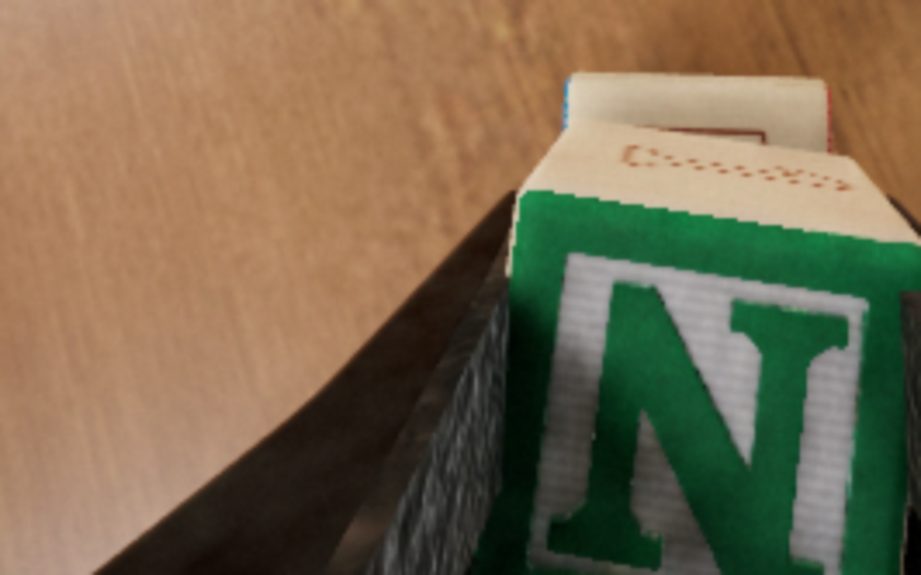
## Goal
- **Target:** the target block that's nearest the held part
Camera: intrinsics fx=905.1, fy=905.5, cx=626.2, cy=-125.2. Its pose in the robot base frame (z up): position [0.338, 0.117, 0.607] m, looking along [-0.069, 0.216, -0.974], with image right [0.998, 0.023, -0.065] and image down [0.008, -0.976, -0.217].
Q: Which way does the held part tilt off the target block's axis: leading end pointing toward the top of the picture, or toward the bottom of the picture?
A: up
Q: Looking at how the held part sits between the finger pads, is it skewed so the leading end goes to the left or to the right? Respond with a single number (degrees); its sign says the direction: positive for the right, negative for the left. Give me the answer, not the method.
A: 0
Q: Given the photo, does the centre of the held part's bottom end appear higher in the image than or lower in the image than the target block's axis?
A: lower
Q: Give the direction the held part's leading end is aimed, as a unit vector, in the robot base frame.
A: [0.00, 0.12, -0.99]
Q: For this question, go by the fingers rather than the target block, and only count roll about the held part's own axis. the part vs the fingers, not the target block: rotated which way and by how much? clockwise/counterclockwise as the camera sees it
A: clockwise, 7°
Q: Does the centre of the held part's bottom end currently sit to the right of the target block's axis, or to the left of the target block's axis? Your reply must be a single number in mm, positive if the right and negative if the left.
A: -0.1
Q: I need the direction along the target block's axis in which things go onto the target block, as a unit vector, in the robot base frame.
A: [0.00, 0.00, -1.00]
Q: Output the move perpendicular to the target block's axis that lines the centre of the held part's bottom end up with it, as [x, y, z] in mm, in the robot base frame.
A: [0.0, 5.8, 0.0]
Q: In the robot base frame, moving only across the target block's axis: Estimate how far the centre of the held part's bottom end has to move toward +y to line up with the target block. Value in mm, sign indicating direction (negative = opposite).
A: 5.8
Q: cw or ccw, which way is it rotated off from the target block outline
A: cw
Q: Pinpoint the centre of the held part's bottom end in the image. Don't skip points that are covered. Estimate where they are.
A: (694, 283)
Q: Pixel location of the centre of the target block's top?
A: (694, 217)
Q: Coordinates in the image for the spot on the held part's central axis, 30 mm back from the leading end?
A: (697, 433)
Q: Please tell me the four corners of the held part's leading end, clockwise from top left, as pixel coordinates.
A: (569, 114), (858, 155), (827, 463), (530, 412)
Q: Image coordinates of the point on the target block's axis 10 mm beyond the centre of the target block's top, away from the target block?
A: (695, 232)
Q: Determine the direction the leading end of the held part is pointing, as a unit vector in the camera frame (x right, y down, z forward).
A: [0.07, 0.10, 0.99]
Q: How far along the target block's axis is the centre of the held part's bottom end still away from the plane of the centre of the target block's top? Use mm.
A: Hard to tell from nearly end-on: about 0 to 8 mm. A look from the side would settle it.
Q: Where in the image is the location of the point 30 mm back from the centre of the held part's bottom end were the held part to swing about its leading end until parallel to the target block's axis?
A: (698, 378)
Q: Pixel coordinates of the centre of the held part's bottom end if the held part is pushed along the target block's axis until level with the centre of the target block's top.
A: (694, 274)
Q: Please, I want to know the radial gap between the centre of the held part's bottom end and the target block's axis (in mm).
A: 5.8 mm
